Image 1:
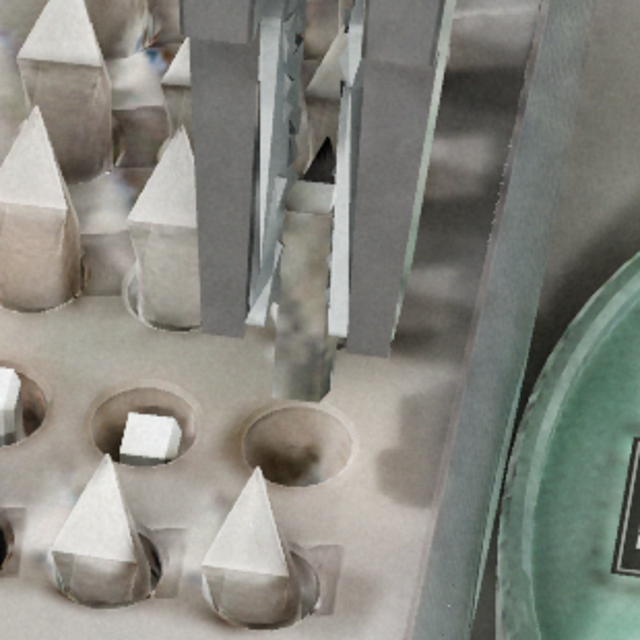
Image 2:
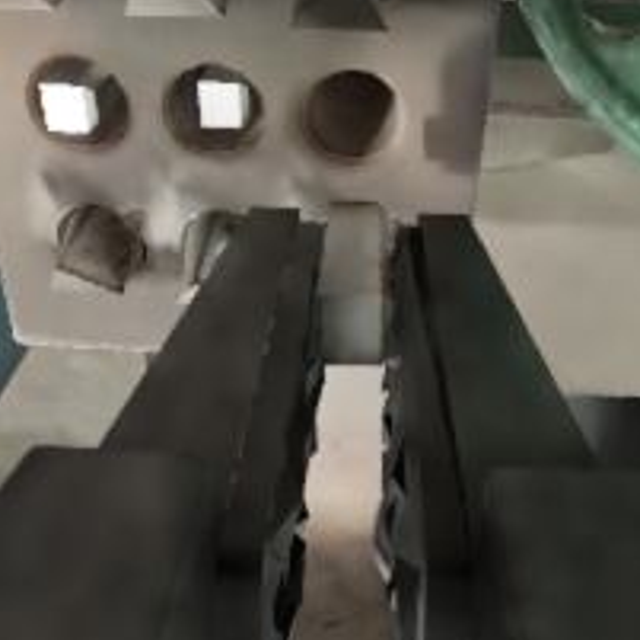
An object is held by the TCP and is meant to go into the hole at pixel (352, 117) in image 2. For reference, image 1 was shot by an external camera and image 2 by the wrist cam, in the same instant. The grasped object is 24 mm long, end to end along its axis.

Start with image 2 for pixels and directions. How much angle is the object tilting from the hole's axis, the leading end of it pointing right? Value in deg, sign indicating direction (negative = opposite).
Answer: 0
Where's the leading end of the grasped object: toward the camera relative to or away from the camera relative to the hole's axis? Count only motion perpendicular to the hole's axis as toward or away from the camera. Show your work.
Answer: Image 2: leading end at (358, 227), hole at (352, 117)
Image 1: leading end at (303, 384), hole at (297, 442)
Let g be the gap along the axis, d the offset away from image 2's camera, and s the offset to the right in image 2
s ≈ 1.9 mm
In image 2 it looks 11.6 mm out along the axis: 0.41 g + 0.91 d - 0.02 s = 11.6
In image 1 it looks 6.1 mm out along the axis: 0.67 g - 0.72 d - 0.17 s = 6.1
Solving: g = 15.7 mm, d = 5.7 mm
Final answer: away
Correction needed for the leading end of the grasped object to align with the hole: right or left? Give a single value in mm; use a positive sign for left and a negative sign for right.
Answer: 1.9
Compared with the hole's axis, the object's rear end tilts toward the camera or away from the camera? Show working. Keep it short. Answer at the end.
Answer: If it were straight, the object would be seen about 32° from end-on
It's seen about 20° from end-on
Its rear end leans 32 - 20 = 12° toward the camera, so its leading end points away from the camera
Final answer: toward
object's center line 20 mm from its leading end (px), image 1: (314, 227)
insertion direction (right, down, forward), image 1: [0.08, 0.68, 0.73]
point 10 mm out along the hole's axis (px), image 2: (348, 154)
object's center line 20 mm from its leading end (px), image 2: (355, 310)
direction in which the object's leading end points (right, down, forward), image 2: [0.02, -0.26, 0.97]
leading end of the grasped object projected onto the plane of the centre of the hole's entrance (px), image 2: (364, 160)
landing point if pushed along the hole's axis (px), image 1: (303, 483)
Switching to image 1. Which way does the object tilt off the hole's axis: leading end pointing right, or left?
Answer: left
